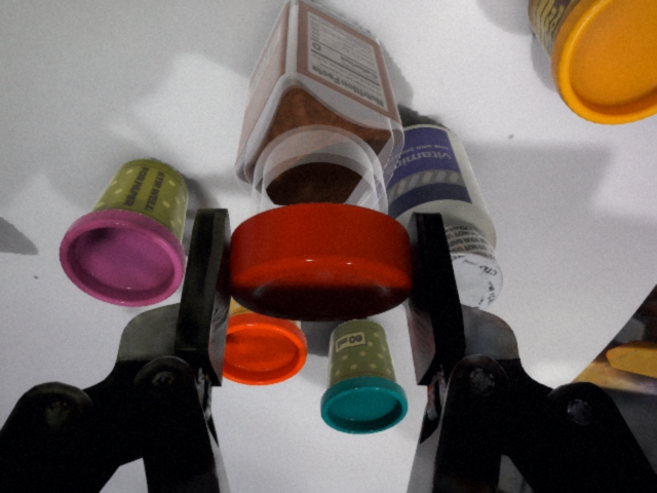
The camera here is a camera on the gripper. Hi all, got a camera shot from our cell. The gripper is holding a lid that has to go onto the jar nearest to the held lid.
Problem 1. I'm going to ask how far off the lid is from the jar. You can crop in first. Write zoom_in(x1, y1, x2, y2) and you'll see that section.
zoom_in(180, 50, 530, 400)
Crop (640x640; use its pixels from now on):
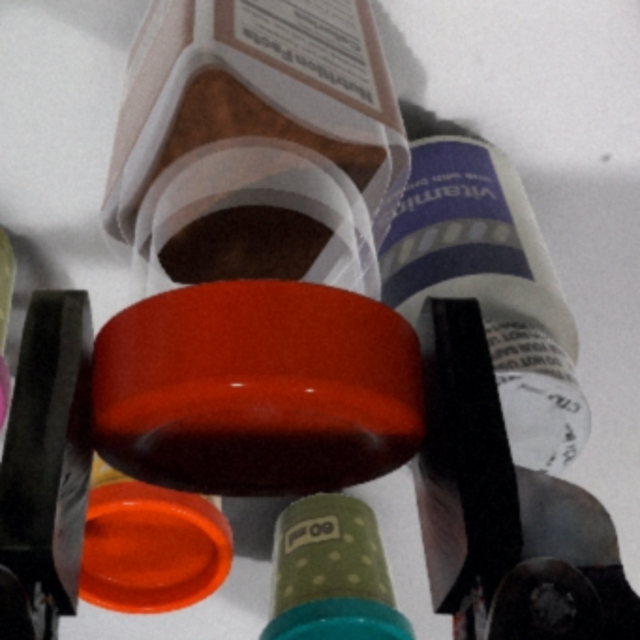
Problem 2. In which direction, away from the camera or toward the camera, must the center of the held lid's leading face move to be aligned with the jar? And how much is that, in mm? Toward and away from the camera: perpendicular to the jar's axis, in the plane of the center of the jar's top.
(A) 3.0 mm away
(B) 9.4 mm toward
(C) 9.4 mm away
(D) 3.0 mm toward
A
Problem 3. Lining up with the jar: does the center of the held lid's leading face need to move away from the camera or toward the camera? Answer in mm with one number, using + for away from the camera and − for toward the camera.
+3.0
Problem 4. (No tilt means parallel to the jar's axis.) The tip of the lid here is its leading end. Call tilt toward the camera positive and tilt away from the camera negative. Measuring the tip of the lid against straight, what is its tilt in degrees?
+24°
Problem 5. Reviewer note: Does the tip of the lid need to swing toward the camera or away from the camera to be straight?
The tip needs to swing 24° away from the camera.
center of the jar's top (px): (255, 299)
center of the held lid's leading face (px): (257, 356)
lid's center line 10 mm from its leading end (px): (257, 425)
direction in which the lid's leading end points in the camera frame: [-0.01, -0.91, 0.41]
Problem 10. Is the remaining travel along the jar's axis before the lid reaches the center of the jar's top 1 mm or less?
no
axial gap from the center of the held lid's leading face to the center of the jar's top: 16.3 mm
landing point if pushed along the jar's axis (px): (255, 283)
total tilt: 24 deg
